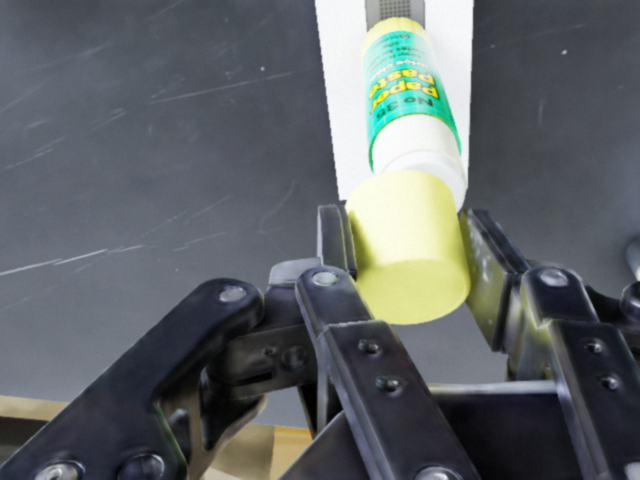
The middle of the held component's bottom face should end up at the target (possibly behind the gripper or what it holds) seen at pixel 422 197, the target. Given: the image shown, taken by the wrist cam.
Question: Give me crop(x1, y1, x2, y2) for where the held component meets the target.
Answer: crop(280, 90, 540, 350)
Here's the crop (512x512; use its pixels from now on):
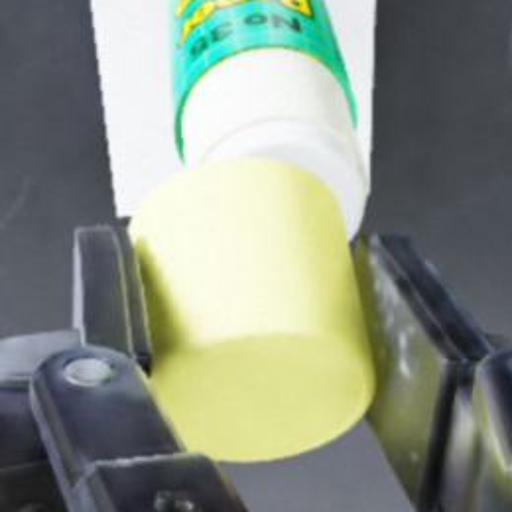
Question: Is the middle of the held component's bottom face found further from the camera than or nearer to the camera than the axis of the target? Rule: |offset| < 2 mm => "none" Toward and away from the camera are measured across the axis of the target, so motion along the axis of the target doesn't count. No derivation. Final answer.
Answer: nearer
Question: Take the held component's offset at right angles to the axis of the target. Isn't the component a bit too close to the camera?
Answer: Yes
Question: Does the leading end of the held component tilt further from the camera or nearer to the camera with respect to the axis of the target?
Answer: nearer
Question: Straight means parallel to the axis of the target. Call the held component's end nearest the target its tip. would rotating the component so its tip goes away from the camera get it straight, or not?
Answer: yes
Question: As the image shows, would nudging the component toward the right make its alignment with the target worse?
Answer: No
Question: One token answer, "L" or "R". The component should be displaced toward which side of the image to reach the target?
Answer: R
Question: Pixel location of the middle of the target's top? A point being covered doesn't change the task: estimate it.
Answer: (281, 212)
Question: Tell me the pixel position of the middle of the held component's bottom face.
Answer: (234, 233)
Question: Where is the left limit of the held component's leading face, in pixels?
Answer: (129, 250)
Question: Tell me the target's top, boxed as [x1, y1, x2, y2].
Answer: [197, 140, 366, 279]
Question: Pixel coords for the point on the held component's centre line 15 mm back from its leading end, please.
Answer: (245, 316)
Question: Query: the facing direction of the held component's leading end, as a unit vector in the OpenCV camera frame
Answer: [-0.02, -0.77, 0.64]
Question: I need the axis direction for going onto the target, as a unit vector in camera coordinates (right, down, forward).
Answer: [0.02, -0.62, 0.78]
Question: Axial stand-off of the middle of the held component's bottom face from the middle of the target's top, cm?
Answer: 0.8 cm
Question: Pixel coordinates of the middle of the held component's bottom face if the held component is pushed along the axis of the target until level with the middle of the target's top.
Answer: (230, 201)
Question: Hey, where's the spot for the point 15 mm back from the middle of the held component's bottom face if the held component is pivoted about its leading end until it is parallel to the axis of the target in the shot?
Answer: (243, 299)
